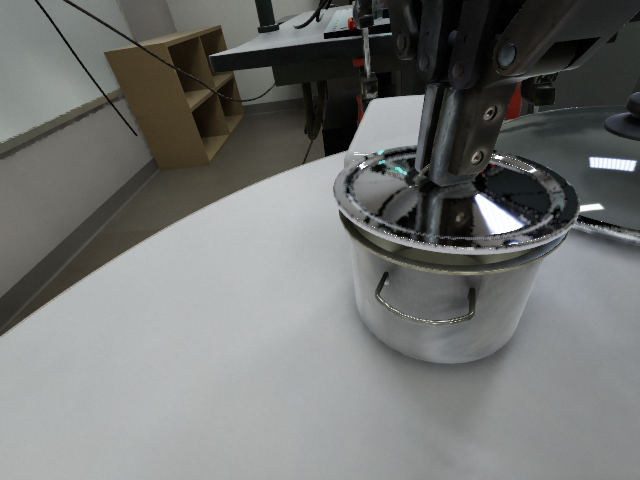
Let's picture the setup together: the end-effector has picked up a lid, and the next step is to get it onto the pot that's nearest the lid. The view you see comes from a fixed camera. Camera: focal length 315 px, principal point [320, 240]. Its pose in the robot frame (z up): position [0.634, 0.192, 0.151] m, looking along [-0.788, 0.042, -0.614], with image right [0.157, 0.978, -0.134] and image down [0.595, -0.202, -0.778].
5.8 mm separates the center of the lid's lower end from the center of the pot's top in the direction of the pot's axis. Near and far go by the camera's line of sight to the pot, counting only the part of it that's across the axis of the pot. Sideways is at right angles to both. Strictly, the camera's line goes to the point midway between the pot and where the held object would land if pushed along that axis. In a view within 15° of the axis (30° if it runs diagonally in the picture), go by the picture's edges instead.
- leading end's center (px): [443, 187]
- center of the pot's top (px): [443, 198]
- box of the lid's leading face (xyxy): [333, 149, 577, 255]
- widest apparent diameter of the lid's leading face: 244 px
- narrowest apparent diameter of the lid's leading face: 105 px
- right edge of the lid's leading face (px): [574, 198]
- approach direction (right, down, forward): [0.13, 0.78, 0.61]
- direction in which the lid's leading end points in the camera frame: [0.08, 0.81, 0.58]
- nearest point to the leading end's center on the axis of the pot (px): [444, 187]
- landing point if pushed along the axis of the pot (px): [441, 198]
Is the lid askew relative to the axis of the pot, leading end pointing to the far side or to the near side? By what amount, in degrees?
4° to the near side
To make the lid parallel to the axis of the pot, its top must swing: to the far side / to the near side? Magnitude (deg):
4° to the near side
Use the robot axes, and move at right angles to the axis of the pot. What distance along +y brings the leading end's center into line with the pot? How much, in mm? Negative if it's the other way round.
+0.7
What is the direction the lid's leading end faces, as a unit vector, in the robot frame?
[0.04, -0.06, -1.00]
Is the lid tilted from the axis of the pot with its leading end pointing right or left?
left
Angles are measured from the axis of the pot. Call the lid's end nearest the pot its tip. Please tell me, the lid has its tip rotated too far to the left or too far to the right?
Too far to the left.
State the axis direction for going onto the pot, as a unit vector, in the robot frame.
[0.00, 0.00, -1.00]
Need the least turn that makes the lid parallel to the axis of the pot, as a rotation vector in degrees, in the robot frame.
[4, 2, 0]
